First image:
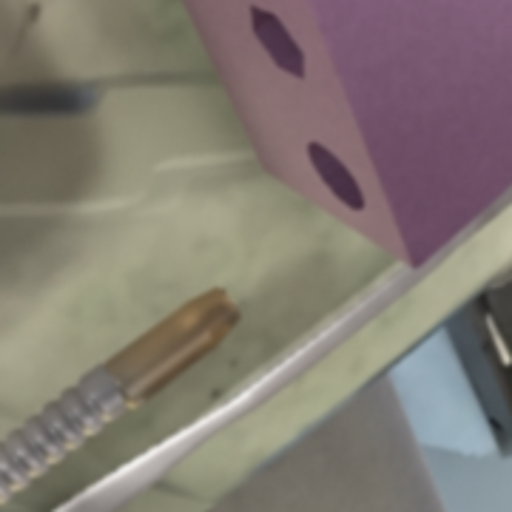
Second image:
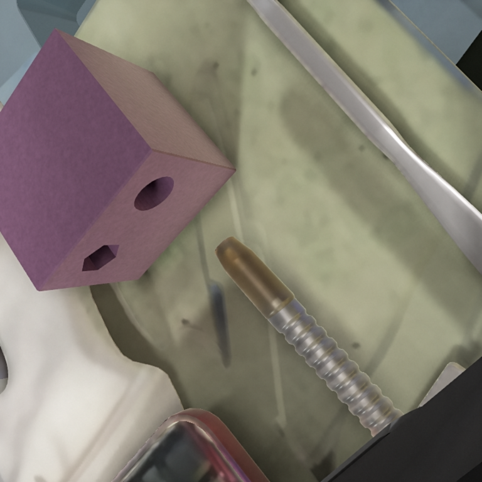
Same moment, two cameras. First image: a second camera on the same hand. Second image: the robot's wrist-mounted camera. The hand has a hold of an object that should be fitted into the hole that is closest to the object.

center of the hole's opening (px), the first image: (335, 176)
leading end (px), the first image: (230, 300)
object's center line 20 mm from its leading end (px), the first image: (119, 387)
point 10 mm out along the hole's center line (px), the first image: (282, 218)
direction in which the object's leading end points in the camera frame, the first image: [0.78, -0.59, 0.22]
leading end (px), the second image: (223, 244)
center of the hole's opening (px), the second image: (154, 194)
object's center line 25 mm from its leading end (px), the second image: (296, 325)
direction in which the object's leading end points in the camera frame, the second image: [-0.65, -0.71, 0.27]
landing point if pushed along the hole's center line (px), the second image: (169, 176)
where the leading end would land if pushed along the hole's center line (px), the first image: (348, 206)
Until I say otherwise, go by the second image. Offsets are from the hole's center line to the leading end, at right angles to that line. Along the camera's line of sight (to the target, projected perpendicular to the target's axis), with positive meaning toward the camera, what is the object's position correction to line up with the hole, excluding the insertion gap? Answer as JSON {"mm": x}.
{"mm": -3}
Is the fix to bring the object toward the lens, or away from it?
Away from the lens, 3 mm.
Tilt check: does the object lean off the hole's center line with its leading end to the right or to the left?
left
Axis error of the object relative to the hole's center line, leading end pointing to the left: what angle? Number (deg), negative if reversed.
4
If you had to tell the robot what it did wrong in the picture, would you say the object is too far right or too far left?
I'd say it's too far right.
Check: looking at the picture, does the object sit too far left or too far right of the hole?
Too far right
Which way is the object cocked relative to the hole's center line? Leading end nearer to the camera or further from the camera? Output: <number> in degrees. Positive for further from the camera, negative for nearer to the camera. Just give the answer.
-1
